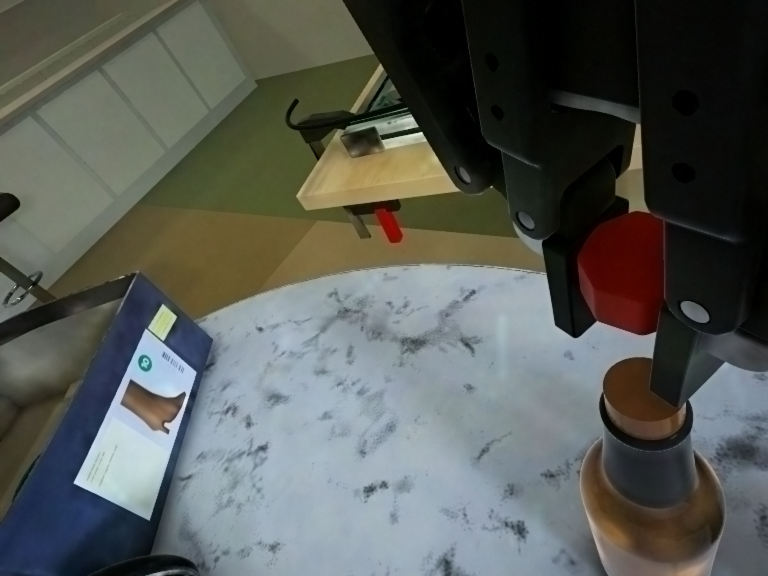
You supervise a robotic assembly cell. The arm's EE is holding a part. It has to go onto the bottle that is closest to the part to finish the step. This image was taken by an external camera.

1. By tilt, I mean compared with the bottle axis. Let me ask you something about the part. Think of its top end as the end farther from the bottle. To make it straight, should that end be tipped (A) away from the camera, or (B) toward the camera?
A
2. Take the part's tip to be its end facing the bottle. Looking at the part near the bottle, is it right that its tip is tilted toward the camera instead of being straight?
No
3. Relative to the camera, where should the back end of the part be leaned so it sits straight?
Away from the camera
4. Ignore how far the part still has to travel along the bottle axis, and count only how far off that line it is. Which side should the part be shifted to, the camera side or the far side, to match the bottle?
The camera side, 4.3 mm.
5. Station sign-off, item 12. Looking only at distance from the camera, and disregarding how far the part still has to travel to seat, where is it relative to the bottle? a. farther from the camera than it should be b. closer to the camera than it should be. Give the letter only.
a
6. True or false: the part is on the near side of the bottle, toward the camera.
False
